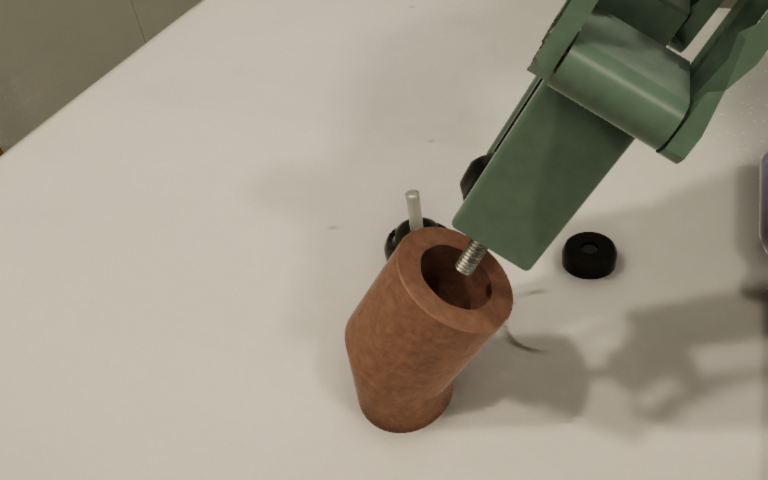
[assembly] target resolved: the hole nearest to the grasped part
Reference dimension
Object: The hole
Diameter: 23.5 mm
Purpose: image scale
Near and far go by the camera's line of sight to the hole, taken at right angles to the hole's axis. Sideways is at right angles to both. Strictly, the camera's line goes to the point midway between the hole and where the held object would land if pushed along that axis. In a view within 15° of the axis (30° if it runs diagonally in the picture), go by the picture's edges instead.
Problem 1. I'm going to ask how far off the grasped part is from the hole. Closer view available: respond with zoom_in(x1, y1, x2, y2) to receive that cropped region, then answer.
zoom_in(390, 230, 520, 360)
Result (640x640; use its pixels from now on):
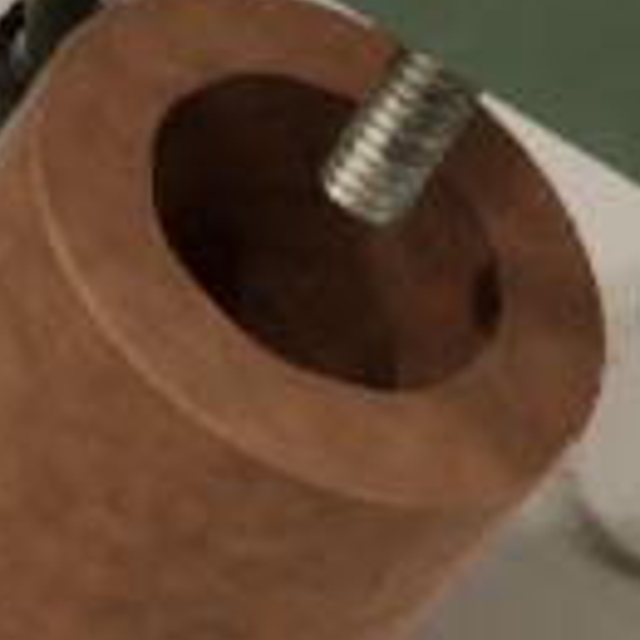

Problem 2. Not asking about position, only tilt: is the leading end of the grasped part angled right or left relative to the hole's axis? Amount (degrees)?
Right, 5°

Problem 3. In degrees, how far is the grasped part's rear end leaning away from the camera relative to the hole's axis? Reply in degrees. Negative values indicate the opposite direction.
6

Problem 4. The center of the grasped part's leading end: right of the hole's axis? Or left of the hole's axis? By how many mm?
0 mm
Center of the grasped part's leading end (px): (364, 188)
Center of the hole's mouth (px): (327, 228)
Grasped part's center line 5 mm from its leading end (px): (403, 128)
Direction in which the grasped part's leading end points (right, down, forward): [-0.39, 0.72, 0.58]
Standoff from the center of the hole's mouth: 4 mm
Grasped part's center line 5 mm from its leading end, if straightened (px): (405, 136)
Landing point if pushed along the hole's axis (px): (332, 230)
